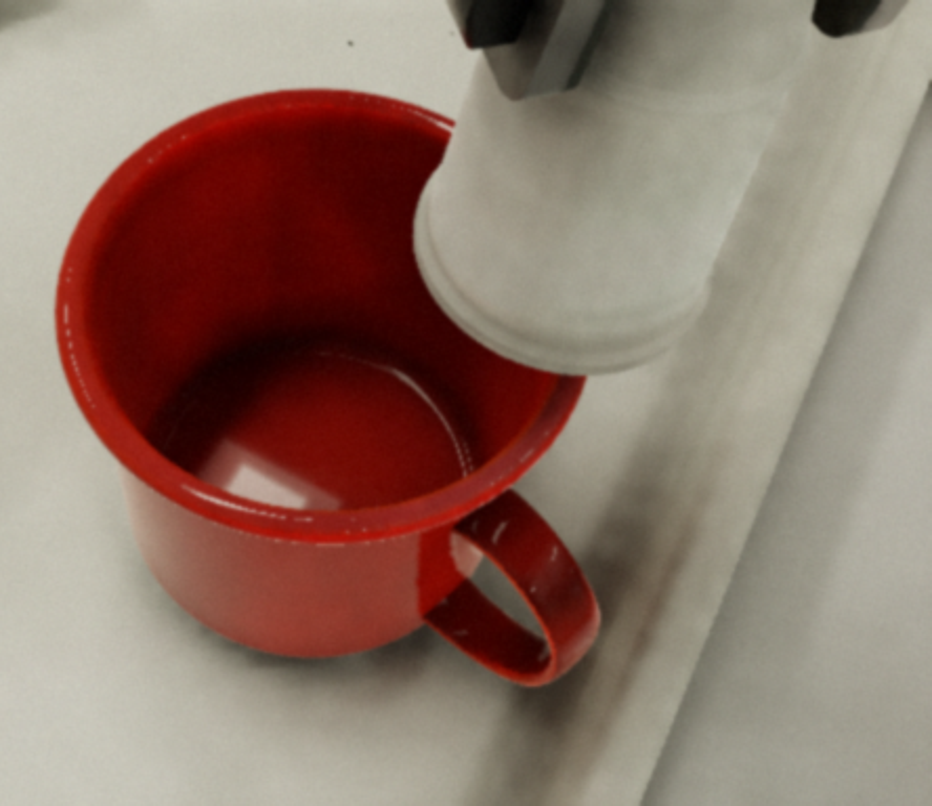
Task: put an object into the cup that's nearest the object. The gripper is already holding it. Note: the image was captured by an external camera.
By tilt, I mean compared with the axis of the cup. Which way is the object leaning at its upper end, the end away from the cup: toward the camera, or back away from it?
Back away from it

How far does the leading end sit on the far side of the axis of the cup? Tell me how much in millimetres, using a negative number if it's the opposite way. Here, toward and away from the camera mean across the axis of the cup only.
-1.5

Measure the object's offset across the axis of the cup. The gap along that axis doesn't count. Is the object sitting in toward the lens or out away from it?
in

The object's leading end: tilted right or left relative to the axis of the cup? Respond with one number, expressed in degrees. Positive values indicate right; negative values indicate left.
-1

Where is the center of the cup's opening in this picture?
(327, 287)

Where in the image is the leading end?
(561, 251)

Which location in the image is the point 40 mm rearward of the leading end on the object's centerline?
(639, 50)

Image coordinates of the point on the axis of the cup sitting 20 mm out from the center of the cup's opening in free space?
(335, 216)

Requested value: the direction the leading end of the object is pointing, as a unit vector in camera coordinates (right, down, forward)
[-0.13, 0.53, 0.84]

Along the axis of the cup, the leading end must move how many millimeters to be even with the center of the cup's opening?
26.2 mm

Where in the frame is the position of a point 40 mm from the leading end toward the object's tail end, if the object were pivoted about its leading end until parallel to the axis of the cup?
(630, 64)
